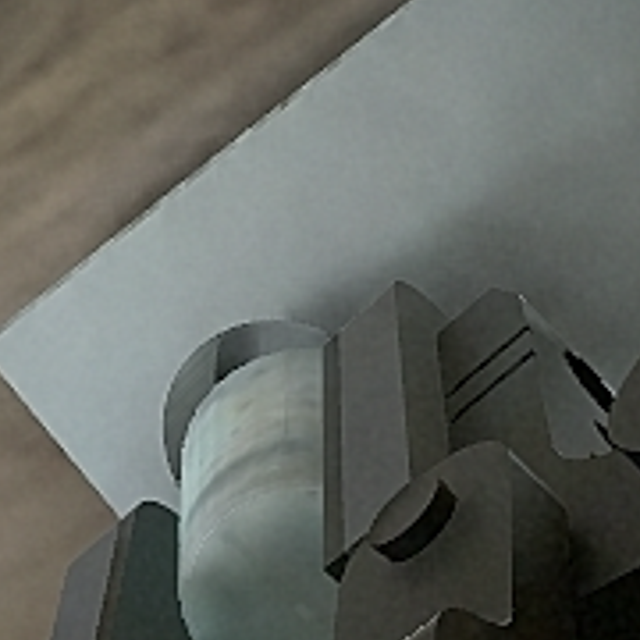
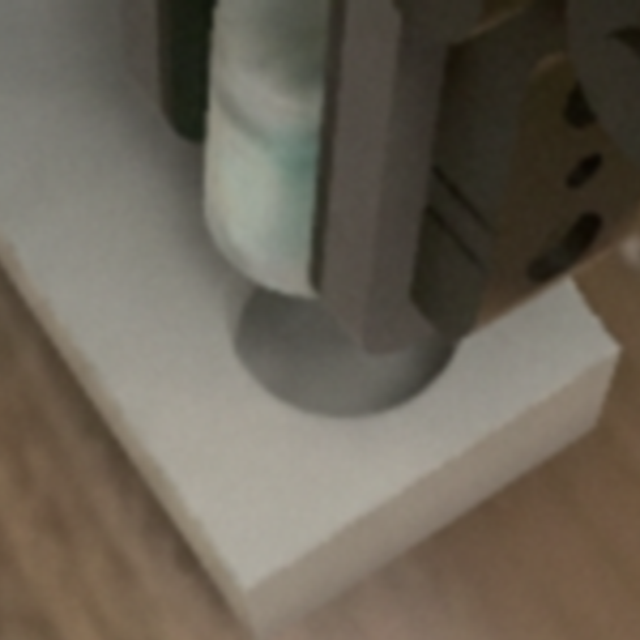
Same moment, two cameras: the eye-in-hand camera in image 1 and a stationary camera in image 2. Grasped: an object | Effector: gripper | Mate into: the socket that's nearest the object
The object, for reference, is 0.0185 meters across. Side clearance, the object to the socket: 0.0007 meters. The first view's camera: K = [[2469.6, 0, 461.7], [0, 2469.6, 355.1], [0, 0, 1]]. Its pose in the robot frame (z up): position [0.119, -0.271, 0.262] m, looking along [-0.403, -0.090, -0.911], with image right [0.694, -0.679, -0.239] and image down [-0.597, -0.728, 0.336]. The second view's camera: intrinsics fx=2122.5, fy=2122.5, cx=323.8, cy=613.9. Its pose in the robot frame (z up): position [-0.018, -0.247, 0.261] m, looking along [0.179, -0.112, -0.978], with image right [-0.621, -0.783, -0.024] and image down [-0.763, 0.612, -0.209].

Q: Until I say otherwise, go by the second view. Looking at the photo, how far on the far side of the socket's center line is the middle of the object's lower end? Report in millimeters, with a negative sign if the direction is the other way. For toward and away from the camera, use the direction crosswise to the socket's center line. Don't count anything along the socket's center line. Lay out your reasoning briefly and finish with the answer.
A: The second view: leading end at [323, 201], socket at [345, 301]
The first view: leading end at [311, 469], socket at [286, 444]
Let g be the gap along the axis, d the offset away from the second view's camera, and s the offset to the right in the second view
s ≈ -1.3 mm
In the second view it looks 7.7 mm out along the axis: 0.35 g + 0.94 d + 0.01 s = 7.7
In the first view it looks 0.2 mm out along the axis: 0.48 g - 0.63 d + 0.61 s = 0.2
Solving: g = 8.6 mm, d = 5.0 mm
Final answer: 5.0
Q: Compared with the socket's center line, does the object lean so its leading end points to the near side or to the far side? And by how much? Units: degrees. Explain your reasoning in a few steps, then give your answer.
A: Leading end at [323, 201]
10 mm back along its center line: [326, 115]
If it were straight, that would be at [320, 147]
The difference has a component of 34.1 px to the far side
At about 12.68 px/mm, that's 34.1 / 12.68 = 2.7 mm
Its tail end leans asin(2.7 / 10) = 16° that way, so its leading end points to the near side
Final answer: Near side, 16°
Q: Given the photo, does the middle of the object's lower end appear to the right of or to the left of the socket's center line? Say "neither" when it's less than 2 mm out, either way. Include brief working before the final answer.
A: Leading end at [323, 201], socket at [345, 301]
Gap along the axis ≈ 8.8 mm
Pushed straight in, it lands at [326, 244]
Its miss has a component of 16.5 px left
Scale that way ≈ 12.27 px/mm
Offset = 16.5 / 12.27 = 1.3 mm
Final answer: neither
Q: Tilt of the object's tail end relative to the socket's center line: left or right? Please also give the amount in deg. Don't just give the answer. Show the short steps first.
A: Leading end at [323, 201]
10 mm back along its center line: [326, 115]
If it were straight, that would be at [320, 147]
The difference has a component of 7.7 px right
At about 13.64 px/mm, that's 7.7 / 13.64 = 0.6 mm
Its tail end leans asin(0.6 / 10) = 3° that way, so its leading end points left
Final answer: Right, 3°
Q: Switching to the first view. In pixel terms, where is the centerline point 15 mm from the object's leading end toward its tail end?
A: [306, 561]
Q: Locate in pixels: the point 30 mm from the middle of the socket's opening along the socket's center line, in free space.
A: [144, 616]
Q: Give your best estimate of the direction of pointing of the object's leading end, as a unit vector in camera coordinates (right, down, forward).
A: [-0.04, -0.36, 0.93]
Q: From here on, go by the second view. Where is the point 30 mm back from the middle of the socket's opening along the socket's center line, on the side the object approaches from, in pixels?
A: [339, 144]
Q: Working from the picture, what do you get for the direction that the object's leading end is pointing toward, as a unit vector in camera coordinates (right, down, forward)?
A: [-0.02, 0.47, 0.88]
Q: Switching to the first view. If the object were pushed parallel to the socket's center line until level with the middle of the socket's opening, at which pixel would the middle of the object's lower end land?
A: [346, 424]
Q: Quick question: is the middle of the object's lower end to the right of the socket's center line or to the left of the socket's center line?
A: Right
